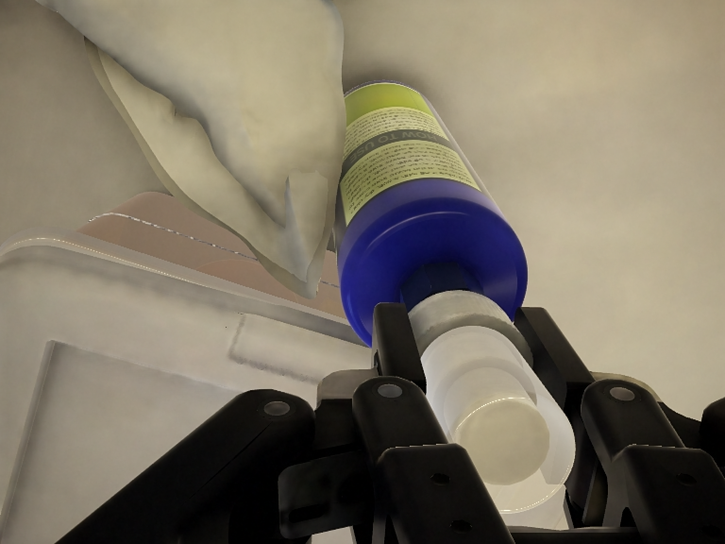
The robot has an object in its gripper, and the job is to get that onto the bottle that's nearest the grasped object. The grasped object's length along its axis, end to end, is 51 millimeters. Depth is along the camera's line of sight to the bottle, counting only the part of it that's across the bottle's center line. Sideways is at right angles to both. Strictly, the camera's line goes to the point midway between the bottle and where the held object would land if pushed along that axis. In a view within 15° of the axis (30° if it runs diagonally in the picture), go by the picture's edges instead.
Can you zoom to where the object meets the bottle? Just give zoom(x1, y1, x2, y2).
zoom(300, 154, 690, 544)
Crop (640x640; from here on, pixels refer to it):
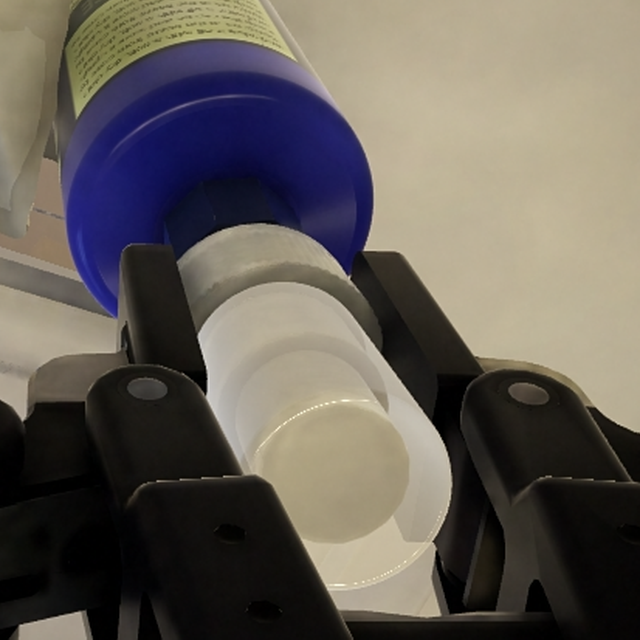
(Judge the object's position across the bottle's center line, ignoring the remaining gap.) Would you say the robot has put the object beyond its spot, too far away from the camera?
No
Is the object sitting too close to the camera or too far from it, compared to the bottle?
Too close
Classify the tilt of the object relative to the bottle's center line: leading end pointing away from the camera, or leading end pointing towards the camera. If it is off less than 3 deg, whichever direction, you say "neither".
Away
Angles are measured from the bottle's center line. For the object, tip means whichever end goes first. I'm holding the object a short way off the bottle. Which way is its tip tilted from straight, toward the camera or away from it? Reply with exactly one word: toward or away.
away
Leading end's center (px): x=254, y=320
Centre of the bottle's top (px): x=245, y=282
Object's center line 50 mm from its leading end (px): x=343, y=491
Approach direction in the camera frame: [-0.09, -0.45, 0.89]
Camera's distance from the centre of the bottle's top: 18.7 cm
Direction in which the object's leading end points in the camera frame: [-0.06, -0.24, 0.97]
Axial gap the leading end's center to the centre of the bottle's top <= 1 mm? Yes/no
No
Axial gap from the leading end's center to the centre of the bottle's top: 14.5 mm
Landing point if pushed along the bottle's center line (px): x=234, y=267
